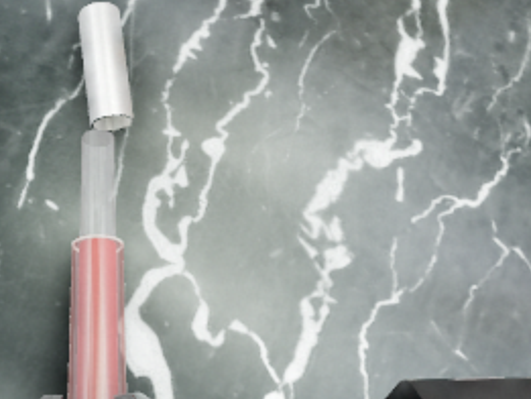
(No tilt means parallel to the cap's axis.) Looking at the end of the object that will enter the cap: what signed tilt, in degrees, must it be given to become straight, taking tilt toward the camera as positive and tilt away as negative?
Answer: 14°
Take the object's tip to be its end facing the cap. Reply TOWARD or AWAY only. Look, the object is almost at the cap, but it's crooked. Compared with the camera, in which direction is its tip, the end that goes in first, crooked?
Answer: AWAY
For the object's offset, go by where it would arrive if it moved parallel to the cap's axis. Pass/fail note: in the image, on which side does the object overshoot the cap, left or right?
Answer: Left
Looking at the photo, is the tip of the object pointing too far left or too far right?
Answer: It's pointing too far right.
